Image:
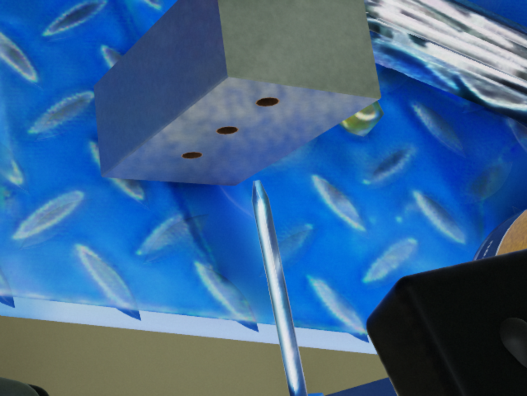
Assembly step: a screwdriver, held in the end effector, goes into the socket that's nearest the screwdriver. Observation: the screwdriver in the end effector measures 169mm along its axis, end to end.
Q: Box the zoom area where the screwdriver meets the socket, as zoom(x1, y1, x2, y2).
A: zoom(150, 120, 320, 290)
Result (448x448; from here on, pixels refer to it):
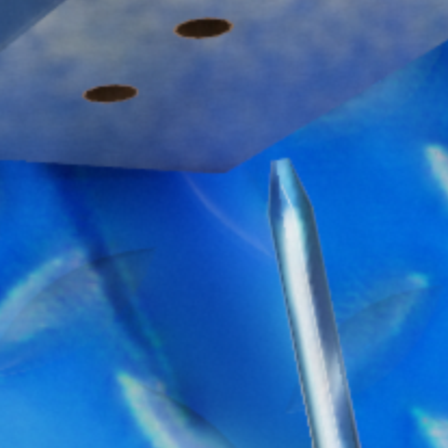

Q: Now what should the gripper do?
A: Tilt the screwdriver's back end 3.8 degrees to the left and 11.5 degrees nearer to the camera, pivoting on its leading end. Move the screwdriver 0.74 cm to the left and 0.11 cm nearer to the camera. Then guide it straight in.

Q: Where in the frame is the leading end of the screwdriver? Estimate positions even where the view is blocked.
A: [280, 159]

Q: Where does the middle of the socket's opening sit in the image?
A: [203, 28]

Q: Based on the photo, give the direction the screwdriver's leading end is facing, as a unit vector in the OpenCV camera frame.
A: [-0.20, -0.98, 0.08]

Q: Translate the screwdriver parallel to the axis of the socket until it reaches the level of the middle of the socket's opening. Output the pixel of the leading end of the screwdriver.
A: [261, 23]
